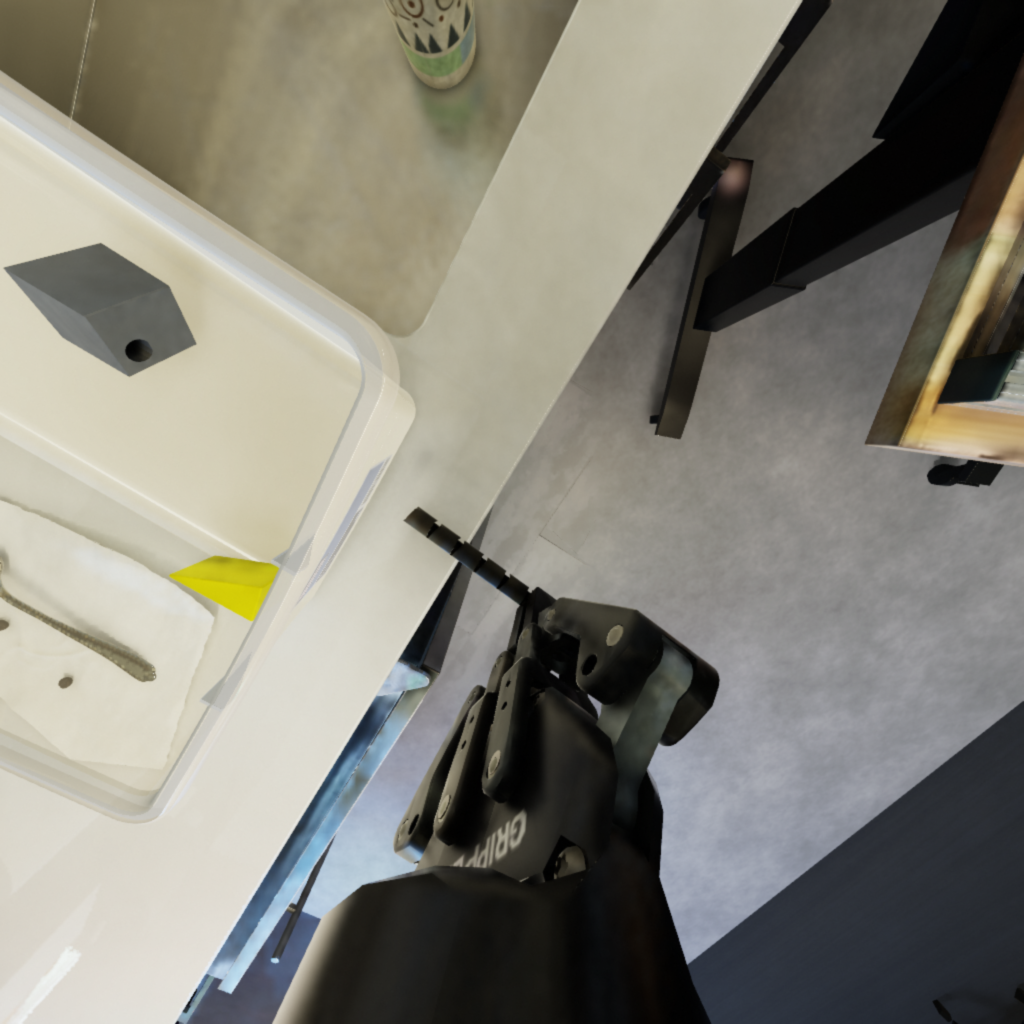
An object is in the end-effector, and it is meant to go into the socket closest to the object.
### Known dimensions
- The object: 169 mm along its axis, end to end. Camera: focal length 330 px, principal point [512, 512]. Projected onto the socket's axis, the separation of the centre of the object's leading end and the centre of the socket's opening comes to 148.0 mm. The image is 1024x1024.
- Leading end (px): [409, 512]
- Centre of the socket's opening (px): [139, 350]
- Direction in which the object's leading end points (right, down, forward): [-0.80, -0.60, -0.07]
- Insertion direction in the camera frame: [-0.84, -0.53, -0.11]
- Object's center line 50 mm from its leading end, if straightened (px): [490, 560]
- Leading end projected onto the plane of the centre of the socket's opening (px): [139, 350]
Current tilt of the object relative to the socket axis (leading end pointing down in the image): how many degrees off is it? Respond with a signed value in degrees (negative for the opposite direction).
-5
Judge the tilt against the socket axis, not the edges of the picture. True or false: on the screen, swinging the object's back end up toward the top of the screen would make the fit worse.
False
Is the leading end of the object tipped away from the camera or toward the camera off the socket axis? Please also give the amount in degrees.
Away, 1°
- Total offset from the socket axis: 0.5 mm
